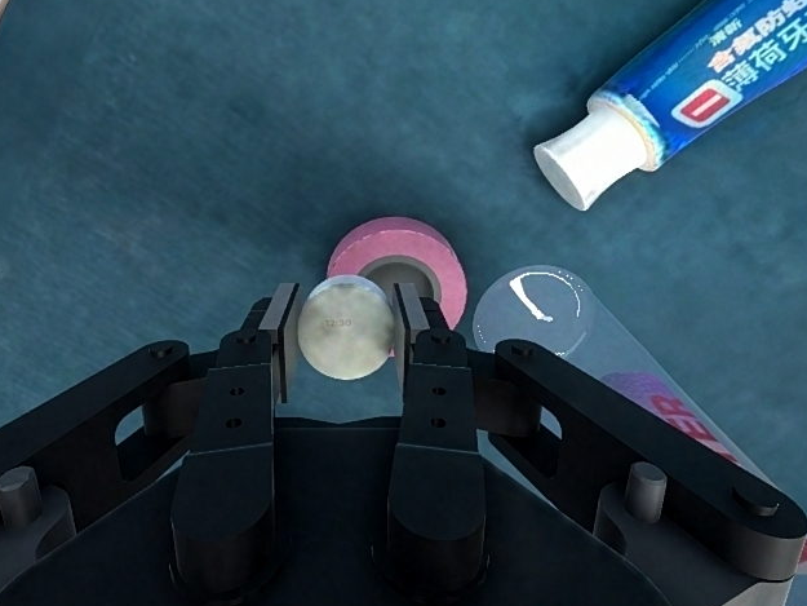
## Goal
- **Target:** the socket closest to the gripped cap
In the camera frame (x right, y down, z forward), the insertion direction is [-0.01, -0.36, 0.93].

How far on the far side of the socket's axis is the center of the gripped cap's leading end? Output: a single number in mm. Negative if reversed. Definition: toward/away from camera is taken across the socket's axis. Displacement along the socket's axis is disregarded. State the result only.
-13
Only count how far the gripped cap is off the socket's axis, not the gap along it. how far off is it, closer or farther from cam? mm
closer, 13 mm
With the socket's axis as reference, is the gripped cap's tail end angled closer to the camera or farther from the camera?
Closer
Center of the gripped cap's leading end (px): x=347, y=318
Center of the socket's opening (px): x=395, y=297
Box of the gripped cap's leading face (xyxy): [303, 274, 392, 362]
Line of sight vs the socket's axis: 28°
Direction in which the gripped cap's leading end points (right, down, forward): [-0.01, -0.09, 1.00]
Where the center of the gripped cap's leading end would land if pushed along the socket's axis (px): x=349, y=273
